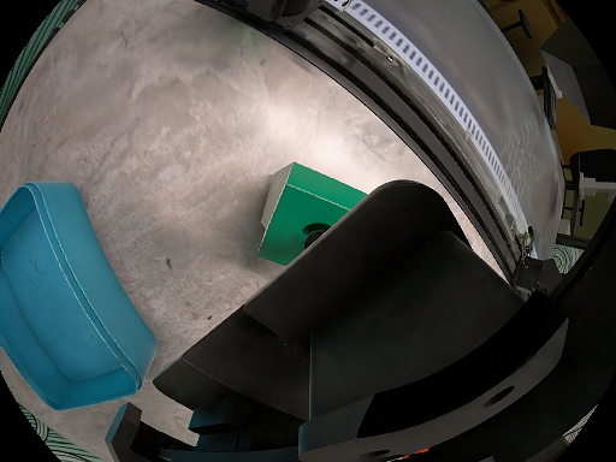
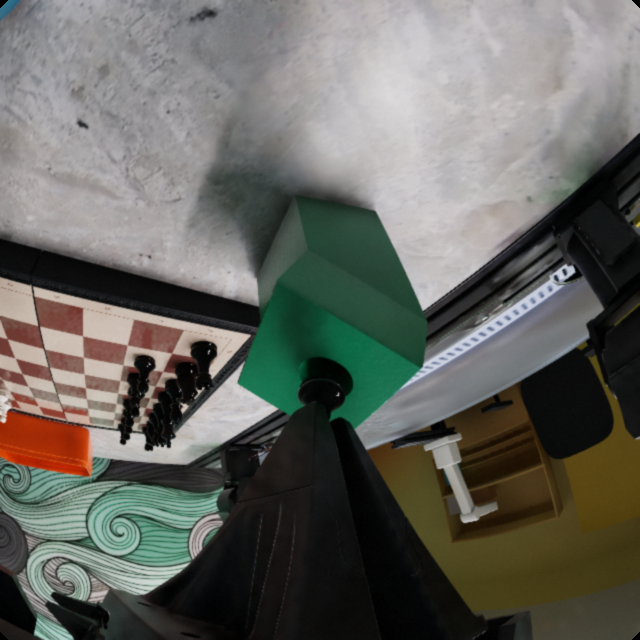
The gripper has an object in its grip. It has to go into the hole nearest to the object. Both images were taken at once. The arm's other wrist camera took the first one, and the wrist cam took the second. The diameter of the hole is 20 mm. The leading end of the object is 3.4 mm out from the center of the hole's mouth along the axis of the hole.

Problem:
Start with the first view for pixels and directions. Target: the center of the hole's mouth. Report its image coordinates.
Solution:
(319, 238)
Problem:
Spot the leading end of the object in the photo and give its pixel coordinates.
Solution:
(319, 242)
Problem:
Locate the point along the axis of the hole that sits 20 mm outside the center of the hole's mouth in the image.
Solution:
(317, 267)
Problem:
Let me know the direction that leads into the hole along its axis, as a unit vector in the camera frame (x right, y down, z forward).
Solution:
[0.08, -0.63, 0.77]
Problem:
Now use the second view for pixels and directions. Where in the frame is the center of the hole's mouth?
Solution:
(325, 379)
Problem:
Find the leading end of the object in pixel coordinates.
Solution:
(322, 386)
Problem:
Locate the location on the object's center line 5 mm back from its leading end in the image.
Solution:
(321, 398)
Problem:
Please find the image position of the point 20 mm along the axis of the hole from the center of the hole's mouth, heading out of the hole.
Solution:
(304, 422)
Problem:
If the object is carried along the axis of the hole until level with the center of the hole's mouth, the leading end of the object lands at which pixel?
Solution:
(325, 379)
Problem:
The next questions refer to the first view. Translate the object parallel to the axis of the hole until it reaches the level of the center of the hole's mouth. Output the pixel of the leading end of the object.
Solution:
(319, 238)
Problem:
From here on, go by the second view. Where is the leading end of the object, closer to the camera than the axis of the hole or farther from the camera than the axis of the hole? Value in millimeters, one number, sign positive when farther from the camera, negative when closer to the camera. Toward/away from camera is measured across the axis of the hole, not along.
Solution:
0
